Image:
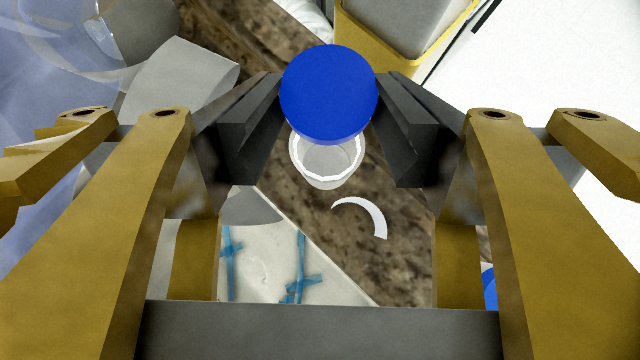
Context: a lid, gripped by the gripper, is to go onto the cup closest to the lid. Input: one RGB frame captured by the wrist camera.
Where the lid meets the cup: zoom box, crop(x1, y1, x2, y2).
crop(240, 60, 430, 250)
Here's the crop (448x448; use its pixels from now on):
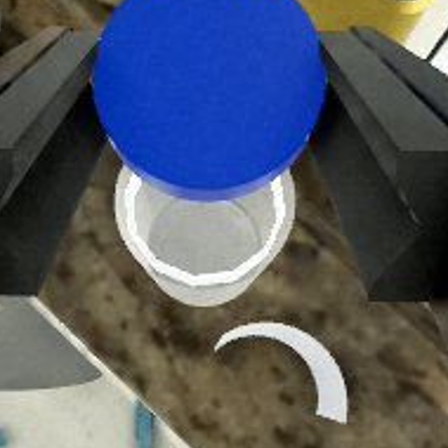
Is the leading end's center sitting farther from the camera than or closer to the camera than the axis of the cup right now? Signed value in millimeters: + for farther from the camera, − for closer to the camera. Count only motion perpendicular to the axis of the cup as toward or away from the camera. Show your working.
Leading end at (208, 94), cup at (204, 202)
Gap along the axis ≈ 23.2 mm
Pushed straight on, it lands at (207, 139)
Its miss has a component of 62.8 px farther from the camera
Scale that way ≈ 3.87 px/mm
Offset = 62.8 / 3.87 = 16.2 mm
Answer: 16.2
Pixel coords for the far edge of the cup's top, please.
(206, 125)
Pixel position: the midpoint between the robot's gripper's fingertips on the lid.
(207, 78)
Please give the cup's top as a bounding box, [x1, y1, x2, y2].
[126, 127, 284, 280]
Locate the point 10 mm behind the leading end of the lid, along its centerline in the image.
(208, 73)
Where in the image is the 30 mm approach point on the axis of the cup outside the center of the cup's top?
(205, 156)
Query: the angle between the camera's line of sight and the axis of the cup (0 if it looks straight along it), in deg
17
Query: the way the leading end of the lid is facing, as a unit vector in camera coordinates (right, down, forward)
[0.03, 0.08, 1.00]
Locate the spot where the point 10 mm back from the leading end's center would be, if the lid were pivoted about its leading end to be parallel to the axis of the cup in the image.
(208, 70)
